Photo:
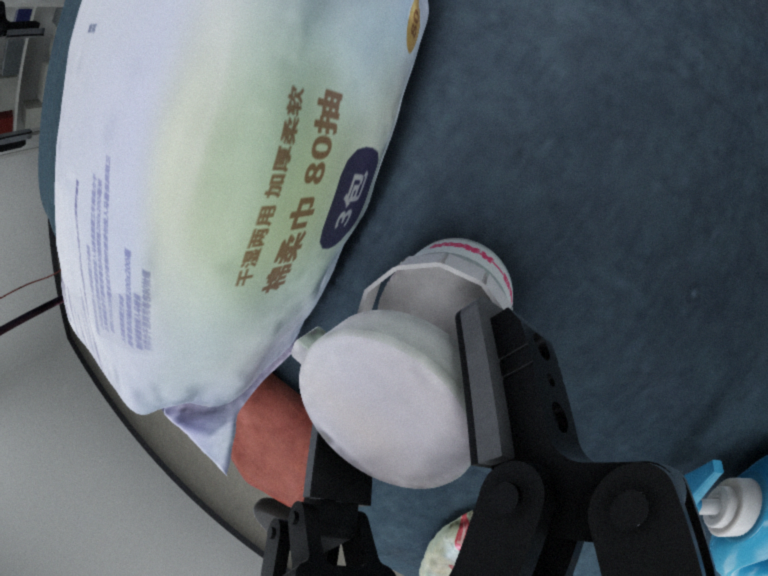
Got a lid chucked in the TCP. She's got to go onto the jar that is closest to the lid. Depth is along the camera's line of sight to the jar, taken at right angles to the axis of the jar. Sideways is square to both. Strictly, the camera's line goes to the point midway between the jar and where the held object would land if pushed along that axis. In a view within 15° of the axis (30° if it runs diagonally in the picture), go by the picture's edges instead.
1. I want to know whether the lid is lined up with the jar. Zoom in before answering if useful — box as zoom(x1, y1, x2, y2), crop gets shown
zoom(240, 170, 590, 520)
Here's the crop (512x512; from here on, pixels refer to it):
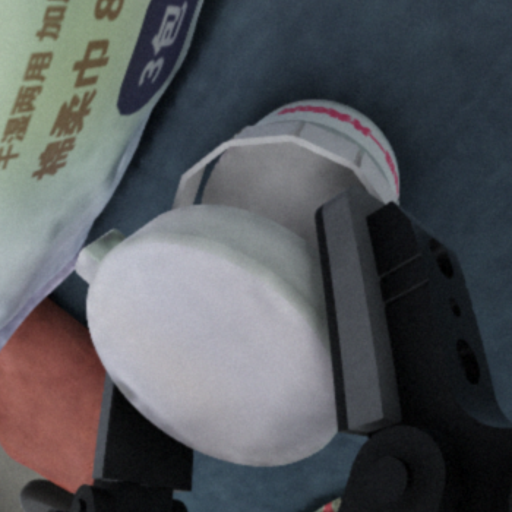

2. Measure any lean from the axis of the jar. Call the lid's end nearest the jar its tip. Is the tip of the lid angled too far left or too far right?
Too far right

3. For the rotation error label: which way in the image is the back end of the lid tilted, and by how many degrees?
Left, 5°

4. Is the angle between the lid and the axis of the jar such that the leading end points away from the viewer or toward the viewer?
Toward

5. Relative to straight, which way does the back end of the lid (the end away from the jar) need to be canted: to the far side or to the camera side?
Camera side

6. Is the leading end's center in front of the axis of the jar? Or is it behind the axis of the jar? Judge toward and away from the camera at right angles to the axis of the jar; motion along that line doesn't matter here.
Behind

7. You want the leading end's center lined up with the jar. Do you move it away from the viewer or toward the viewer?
Toward

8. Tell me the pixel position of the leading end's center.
(234, 327)

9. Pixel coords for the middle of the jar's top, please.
(277, 252)

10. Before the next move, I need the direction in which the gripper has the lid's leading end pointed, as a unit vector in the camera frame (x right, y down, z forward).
[0.48, -0.34, 0.81]

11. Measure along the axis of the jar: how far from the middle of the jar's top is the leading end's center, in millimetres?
15.1 mm

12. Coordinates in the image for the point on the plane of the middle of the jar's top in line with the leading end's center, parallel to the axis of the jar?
(258, 286)

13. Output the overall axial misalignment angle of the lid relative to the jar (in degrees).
6°
